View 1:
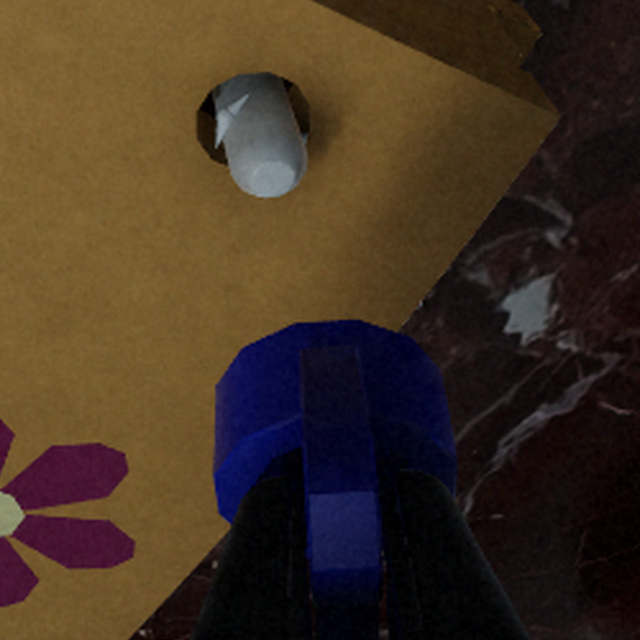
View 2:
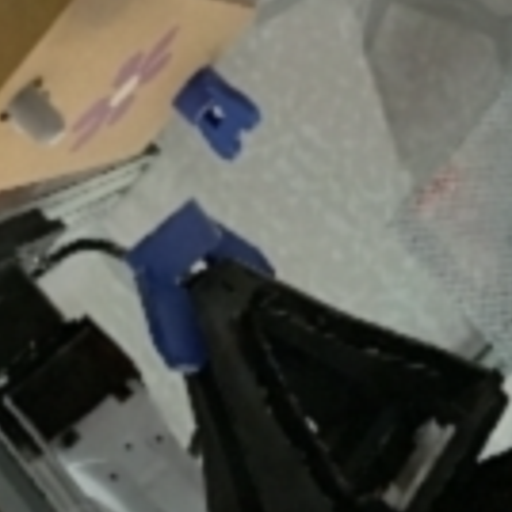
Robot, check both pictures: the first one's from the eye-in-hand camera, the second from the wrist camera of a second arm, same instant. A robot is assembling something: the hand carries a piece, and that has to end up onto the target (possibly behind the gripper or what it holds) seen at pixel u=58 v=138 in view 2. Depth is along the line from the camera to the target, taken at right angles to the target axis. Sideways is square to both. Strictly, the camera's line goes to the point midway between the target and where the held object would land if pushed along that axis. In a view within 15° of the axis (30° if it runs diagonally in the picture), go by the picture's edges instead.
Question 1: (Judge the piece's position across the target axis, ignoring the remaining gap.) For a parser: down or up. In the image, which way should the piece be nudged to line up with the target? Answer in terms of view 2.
down
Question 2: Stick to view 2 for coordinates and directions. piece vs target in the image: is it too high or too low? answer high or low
high
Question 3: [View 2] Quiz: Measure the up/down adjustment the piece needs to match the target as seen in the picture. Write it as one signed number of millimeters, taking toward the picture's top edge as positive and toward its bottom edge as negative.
-3 mm
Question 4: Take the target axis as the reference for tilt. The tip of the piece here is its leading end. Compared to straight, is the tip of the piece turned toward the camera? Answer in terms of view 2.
Yes
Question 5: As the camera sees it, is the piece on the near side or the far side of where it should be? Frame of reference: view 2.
the far side
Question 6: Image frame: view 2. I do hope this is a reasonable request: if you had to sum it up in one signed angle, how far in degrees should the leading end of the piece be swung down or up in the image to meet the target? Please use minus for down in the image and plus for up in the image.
-5°
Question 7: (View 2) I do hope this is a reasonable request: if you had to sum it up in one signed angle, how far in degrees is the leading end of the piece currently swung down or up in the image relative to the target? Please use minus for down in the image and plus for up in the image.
+5°
